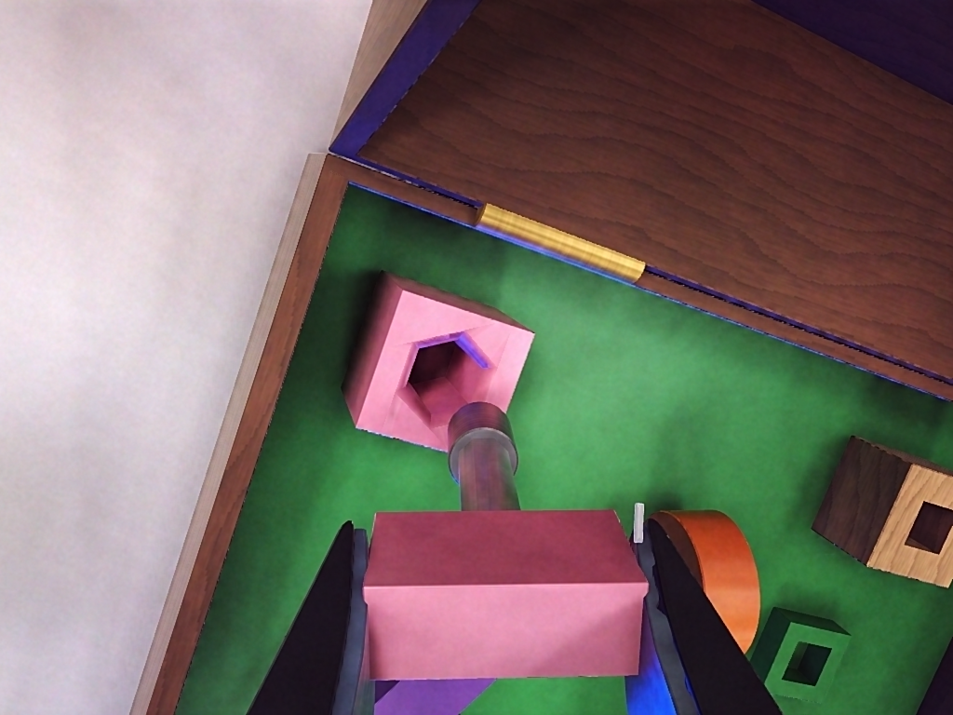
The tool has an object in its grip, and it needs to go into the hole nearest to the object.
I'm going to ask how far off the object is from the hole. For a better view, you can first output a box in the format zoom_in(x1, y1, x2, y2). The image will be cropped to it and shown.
zoom_in(380, 280, 660, 560)
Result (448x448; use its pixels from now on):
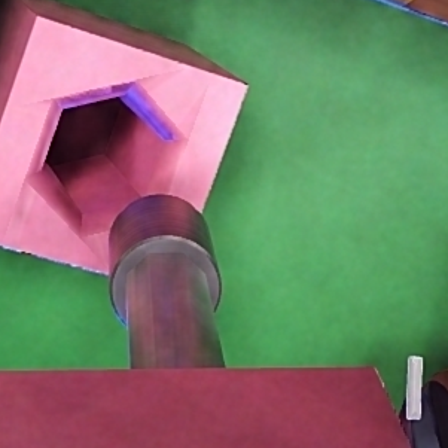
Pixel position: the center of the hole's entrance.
(107, 159)
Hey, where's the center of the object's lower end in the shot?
(159, 242)
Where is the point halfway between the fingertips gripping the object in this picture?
(190, 421)
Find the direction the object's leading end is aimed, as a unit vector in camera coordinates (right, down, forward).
[-0.04, -0.26, 0.97]
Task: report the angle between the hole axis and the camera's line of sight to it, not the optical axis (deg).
20.0°
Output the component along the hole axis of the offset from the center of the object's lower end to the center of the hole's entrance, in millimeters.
4.9 mm
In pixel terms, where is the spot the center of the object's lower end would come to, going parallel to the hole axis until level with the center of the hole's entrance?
(148, 228)
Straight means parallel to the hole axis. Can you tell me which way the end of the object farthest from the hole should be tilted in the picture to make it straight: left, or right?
Right
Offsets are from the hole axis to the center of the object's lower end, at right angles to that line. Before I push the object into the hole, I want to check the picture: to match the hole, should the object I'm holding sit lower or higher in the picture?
higher
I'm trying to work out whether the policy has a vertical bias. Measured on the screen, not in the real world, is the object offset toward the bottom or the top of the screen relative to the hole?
Bottom
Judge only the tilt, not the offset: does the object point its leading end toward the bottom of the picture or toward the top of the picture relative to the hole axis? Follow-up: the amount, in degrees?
Up, 1.0°
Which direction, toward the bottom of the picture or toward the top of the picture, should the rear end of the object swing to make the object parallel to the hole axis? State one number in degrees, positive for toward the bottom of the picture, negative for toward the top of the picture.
-1.0
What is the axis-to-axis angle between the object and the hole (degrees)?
12.5°
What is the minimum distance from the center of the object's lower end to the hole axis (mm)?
9.7 mm
